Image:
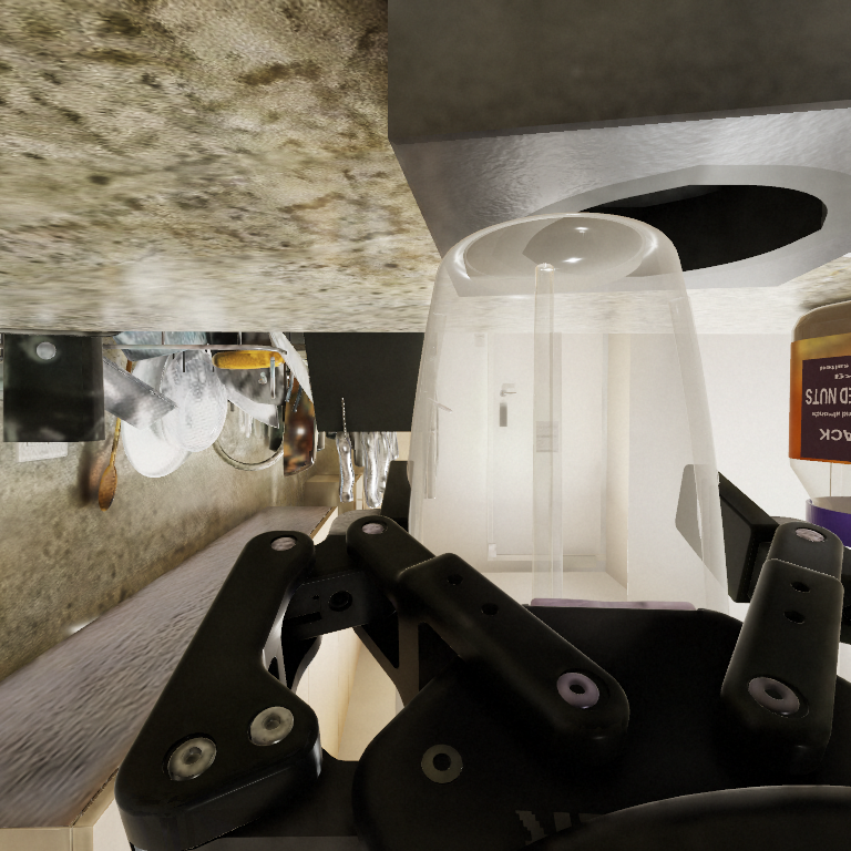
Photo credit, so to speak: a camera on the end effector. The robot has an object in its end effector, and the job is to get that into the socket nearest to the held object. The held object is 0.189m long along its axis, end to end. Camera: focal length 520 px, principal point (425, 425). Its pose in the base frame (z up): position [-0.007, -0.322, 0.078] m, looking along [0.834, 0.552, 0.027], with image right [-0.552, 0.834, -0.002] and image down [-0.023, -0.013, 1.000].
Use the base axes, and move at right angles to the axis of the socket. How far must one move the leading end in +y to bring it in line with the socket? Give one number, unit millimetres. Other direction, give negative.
+22.0
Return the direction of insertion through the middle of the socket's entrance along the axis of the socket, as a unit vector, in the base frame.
[0.00, 0.00, -1.00]
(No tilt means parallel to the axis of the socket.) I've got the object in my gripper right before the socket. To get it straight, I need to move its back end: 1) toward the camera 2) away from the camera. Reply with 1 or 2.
2
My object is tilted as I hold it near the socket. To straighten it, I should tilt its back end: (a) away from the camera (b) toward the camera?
a
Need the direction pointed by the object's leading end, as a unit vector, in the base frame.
[0.05, 0.04, -1.00]
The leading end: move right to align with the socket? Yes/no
Yes
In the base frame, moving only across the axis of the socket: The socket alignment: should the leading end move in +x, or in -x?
-x
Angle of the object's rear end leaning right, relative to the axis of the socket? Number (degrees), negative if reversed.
+1
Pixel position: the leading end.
(551, 254)
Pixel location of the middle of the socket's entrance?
(660, 242)
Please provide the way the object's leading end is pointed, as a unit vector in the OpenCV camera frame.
[0.01, -1.00, 0.04]
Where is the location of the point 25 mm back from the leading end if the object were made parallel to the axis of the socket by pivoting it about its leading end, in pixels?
(550, 338)
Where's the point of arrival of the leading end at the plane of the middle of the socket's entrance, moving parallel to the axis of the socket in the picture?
(551, 248)
